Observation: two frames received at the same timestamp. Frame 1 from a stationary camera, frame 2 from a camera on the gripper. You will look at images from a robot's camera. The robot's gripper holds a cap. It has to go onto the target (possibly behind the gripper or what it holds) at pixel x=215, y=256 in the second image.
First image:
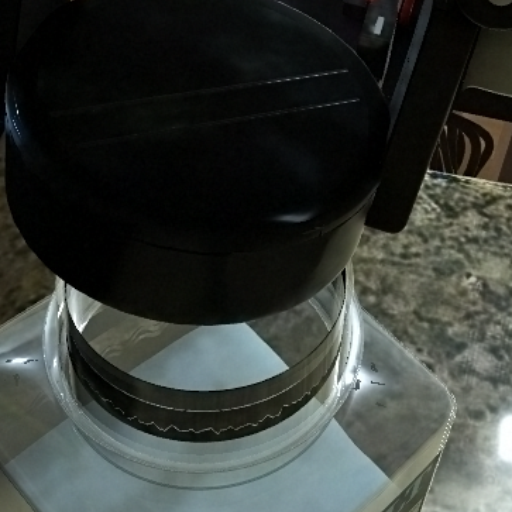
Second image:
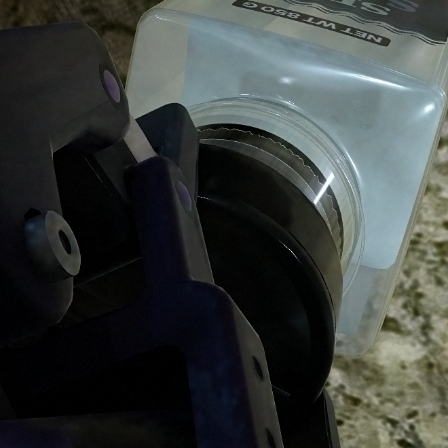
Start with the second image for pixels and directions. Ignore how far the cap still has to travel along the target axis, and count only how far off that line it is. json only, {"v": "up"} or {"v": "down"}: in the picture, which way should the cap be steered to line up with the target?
{"v": "down"}
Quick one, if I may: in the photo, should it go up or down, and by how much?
Down, 4.3 mm
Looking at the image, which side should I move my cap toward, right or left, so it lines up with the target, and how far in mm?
Left, 1.2 mm
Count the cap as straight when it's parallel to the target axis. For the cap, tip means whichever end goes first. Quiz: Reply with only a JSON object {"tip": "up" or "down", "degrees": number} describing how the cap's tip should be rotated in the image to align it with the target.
{"tip": "down", "degrees": 4.9}
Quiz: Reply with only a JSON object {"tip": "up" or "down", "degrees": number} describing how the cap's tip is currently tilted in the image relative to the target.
{"tip": "up", "degrees": 4.9}
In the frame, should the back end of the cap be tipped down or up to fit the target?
up
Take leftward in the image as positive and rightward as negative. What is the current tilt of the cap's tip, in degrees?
5.3°
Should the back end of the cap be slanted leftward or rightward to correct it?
It should be slanted leftward.
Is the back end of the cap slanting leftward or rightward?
It slants rightward.
